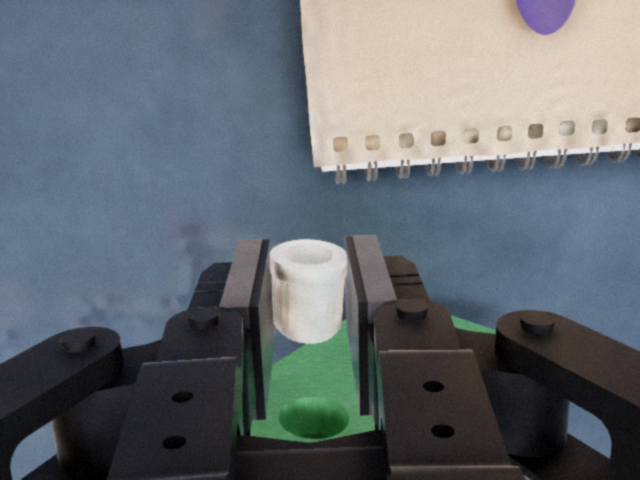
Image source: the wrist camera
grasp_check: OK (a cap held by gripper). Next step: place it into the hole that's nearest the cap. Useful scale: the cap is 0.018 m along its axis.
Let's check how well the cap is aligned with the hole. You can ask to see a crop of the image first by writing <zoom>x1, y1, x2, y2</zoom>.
<zoom>160, 180, 460, 480</zoom>
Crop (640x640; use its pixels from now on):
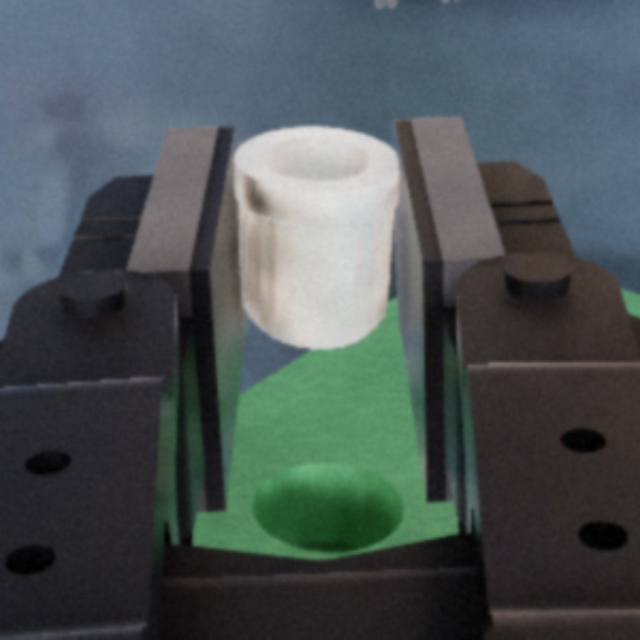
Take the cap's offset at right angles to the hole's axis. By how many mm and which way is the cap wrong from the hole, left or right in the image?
1.7 mm left
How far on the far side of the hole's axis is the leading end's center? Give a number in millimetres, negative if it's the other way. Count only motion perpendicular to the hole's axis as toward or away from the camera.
-2.4
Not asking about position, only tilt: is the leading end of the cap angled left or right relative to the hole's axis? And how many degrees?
0.8° left
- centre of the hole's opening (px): [328, 505]
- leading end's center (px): [315, 320]
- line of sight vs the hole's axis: 54.6°
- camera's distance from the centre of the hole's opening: 17.5 cm
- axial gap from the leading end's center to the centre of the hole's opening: 23.8 mm
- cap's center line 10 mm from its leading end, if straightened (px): [316, 230]
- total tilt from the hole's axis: 0.8°
